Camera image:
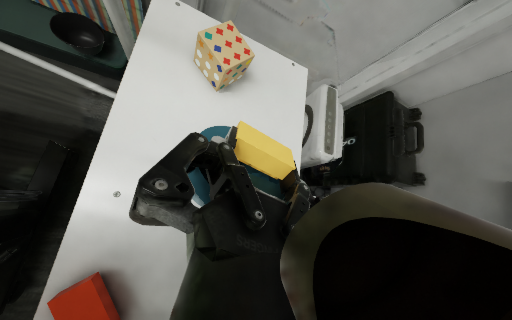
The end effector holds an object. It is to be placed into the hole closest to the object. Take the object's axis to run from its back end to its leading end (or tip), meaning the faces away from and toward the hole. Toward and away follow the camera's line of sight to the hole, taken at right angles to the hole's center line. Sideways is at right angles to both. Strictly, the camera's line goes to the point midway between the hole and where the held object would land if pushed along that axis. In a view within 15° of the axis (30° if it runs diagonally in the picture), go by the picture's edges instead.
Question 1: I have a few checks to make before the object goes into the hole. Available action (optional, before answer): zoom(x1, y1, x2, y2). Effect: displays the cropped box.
zoom(200, 110, 320, 230)
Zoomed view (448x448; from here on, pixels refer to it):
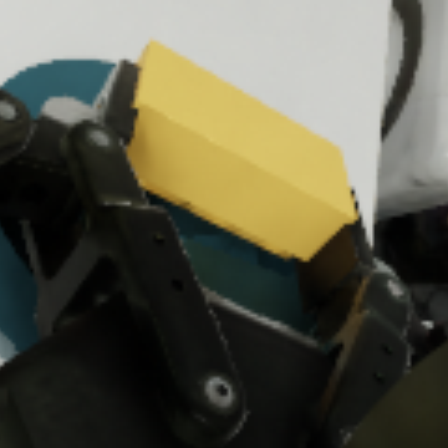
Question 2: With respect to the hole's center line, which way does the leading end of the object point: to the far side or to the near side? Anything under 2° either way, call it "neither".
neither
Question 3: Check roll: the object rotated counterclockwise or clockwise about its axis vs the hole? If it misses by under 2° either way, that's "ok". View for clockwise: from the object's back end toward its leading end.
clockwise
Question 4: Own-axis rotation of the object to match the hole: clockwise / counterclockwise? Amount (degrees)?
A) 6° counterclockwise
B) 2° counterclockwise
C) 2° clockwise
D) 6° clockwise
A
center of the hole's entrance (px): [194, 201]
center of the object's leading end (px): [203, 187]
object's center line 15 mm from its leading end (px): [233, 150]
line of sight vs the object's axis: 57°
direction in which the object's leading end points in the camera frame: [-0.53, 0.65, 0.54]
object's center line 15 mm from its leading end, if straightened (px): [233, 149]
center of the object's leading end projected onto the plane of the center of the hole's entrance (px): [191, 202]
